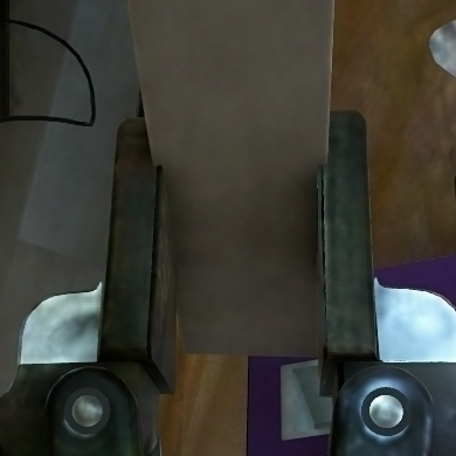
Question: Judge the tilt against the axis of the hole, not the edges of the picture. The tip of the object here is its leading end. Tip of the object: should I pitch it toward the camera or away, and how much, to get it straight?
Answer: Toward, 10°
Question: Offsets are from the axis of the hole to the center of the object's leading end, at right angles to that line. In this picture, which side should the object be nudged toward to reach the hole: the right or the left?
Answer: It should be nudged toward the right.
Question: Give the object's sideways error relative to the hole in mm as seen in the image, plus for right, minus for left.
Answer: -14 mm
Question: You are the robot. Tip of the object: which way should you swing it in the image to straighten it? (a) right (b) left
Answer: a
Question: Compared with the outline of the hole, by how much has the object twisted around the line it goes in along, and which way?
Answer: Clockwise, 3°.
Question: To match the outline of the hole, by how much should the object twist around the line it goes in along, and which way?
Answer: Anticlockwise, 3°.
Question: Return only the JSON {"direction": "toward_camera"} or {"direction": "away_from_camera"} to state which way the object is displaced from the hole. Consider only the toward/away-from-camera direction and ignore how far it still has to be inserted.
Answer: {"direction": "away_from_camera"}
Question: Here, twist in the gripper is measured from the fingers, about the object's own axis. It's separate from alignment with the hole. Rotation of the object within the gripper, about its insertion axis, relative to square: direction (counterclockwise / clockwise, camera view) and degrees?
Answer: clockwise, 2°
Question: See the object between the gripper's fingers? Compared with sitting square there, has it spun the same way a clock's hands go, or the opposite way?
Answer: It has spun the same way as a clock's hands, by 2°.
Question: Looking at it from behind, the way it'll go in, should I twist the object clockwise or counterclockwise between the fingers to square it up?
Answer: counterclockwise
